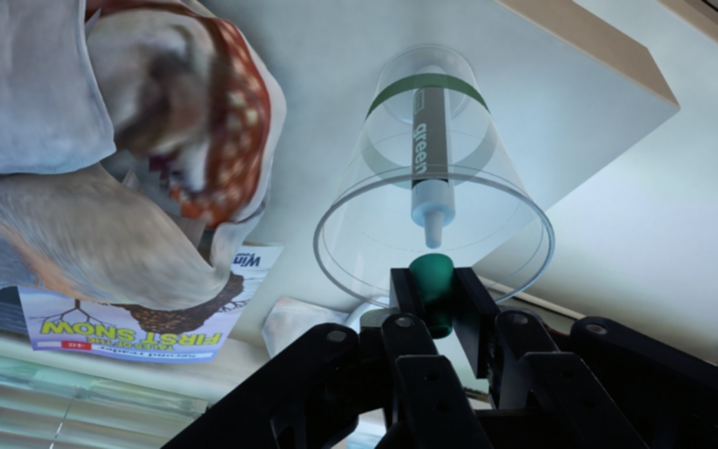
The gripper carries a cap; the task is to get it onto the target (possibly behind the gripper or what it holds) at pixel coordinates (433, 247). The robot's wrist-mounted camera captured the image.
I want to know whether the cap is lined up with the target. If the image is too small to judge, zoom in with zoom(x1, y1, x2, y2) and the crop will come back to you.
zoom(370, 210, 500, 340)
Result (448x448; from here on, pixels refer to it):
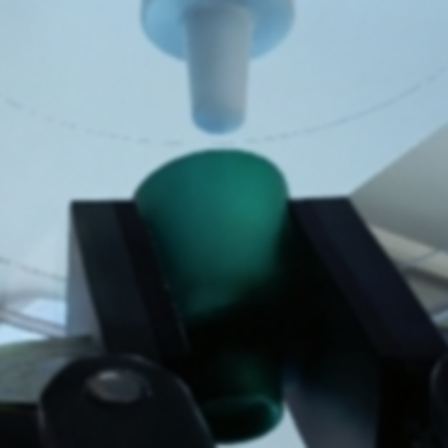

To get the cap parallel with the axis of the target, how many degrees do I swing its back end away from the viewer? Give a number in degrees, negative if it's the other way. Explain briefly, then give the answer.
Leading end at [206, 196]
20 mm back along its center line: [224, 354]
If it were straight, that would be at [210, 362]
The difference has a component of 7.1 px toward the viewer
At about 4.71 px/mm, that's 7.1 / 4.71 = 1.5 mm
Its back end leans asin(1.5 / 20) = 4° that way, so its leading end points away from the viewer
=> 4

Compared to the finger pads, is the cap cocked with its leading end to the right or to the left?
right

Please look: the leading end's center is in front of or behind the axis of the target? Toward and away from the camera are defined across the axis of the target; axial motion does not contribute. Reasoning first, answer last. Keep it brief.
Leading end at [206, 196], target at [219, 129]
Gap along the axis ≈ 8.3 mm
Pushed straight on, it lands at [204, 134]
Its miss has a component of 4.9 px away from the viewer
Scale that way ≈ 5.22 px/mm
Offset = 4.9 / 5.22 = 0.9 mm
=> behind

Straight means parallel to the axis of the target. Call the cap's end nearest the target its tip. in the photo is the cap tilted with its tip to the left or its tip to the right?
left

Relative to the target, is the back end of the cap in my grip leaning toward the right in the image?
Yes
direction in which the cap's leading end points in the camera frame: [0.01, -0.73, 0.69]
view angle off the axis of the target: 54°
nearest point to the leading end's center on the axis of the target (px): [221, 191]
